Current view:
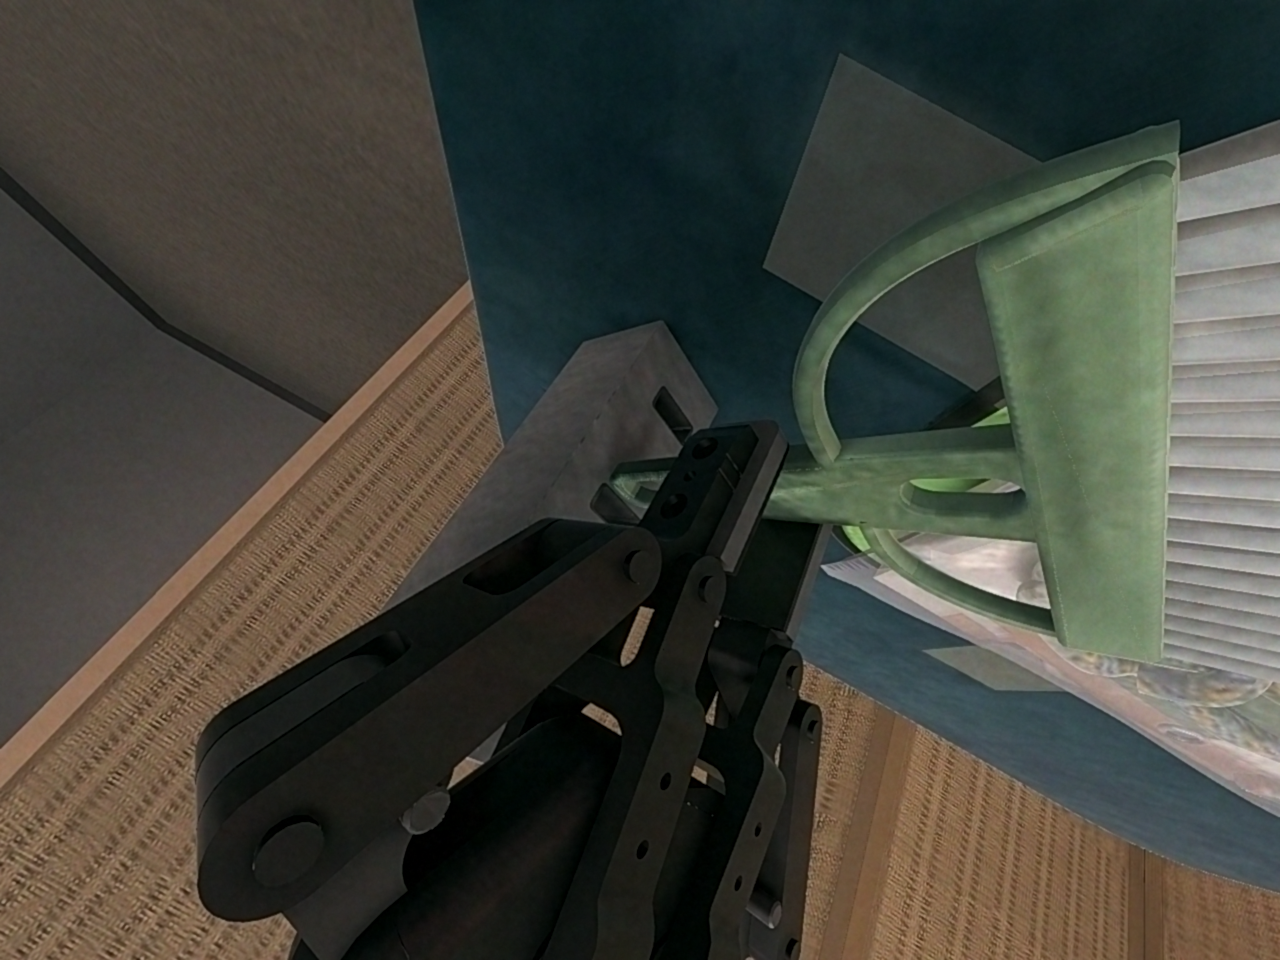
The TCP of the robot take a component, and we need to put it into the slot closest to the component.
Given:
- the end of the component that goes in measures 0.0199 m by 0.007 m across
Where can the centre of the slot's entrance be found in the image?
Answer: x=617, y=514

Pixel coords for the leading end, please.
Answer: x=618, y=484

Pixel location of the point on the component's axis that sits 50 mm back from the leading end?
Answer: x=741, y=487

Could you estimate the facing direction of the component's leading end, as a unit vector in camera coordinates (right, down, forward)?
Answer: [-0.70, -0.01, 0.71]

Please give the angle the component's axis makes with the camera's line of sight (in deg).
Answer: 42 degrees

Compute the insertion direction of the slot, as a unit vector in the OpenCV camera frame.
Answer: [-0.71, -0.03, 0.70]

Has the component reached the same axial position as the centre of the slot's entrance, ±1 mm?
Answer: yes

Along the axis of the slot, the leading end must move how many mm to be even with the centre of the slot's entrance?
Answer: 0.2 mm

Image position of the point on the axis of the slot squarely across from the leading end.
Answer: x=617, y=514

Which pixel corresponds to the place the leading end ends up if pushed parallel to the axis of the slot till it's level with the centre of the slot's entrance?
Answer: x=618, y=484

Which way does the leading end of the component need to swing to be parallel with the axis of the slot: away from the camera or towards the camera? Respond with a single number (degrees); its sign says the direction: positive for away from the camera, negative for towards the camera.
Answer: -1

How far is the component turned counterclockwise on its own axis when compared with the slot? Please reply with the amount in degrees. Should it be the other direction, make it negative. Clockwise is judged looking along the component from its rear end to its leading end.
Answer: 0
